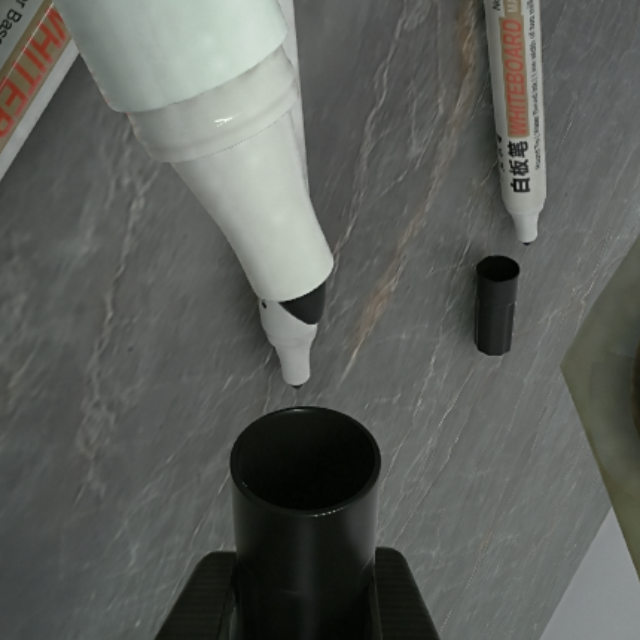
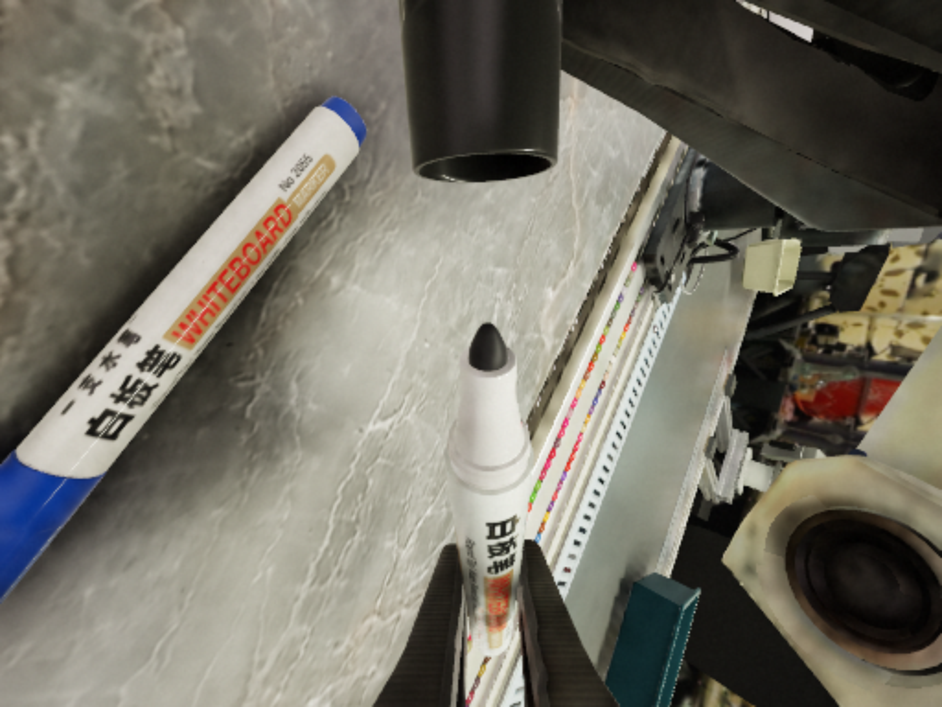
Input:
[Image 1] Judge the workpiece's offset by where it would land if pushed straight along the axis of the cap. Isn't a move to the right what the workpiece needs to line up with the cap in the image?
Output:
No
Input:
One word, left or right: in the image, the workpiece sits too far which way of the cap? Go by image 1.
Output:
right
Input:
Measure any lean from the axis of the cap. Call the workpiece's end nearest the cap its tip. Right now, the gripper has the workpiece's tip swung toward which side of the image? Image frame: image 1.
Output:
Right
